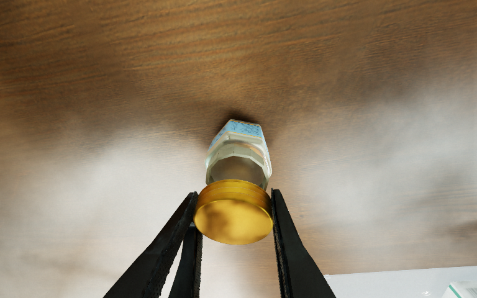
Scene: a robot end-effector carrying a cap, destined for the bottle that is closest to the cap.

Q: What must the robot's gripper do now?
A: Swing the cap's back end 7° closer to the camera, pivoting on its leading end. Shift the cap 12 mm closer to the camera. Then push it straight on.
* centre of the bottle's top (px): [236, 181]
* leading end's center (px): [234, 205]
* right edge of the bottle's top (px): [268, 184]
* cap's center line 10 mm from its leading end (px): [233, 222]
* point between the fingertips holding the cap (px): [235, 197]
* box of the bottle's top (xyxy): [205, 153, 268, 204]
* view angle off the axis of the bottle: 38°
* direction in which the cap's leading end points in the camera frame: [0.06, -0.56, 0.82]
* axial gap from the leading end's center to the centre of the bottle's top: 7 mm
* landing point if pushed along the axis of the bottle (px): [235, 197]
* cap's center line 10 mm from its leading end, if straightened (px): [233, 220]
